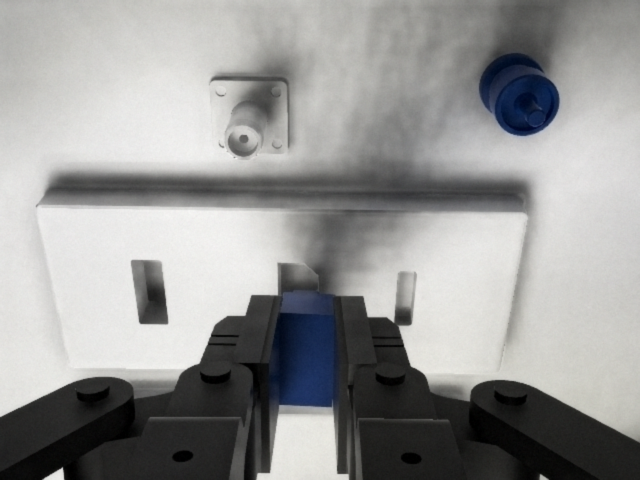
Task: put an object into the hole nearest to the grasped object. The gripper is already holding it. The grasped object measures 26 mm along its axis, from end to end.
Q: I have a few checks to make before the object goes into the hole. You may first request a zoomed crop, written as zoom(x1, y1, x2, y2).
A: zoom(150, 210, 420, 480)
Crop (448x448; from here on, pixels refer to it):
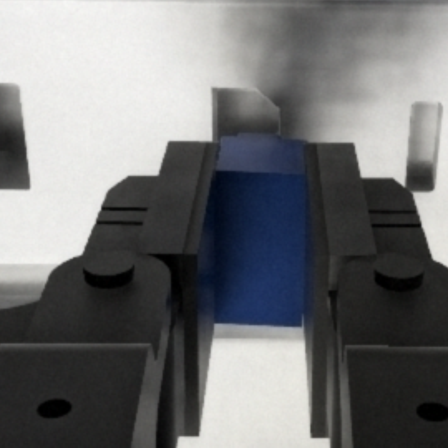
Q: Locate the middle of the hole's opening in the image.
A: [246, 140]
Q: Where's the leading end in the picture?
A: [262, 186]
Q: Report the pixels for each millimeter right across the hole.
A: 6.6
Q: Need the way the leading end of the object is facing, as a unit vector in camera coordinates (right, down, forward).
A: [0.00, -0.20, 0.98]
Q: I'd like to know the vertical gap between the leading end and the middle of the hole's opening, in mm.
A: 4.4
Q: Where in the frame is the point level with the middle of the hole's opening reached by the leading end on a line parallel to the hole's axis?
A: [263, 169]
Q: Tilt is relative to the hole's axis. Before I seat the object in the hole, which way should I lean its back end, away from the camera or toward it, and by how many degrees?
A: Away from the camera, by 19 degrees.
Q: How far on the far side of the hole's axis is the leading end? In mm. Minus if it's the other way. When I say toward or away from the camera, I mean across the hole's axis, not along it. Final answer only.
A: 5.2
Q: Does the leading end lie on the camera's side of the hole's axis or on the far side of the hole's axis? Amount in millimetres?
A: 5.2 mm to the far side
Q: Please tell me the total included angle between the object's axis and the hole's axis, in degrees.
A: 19
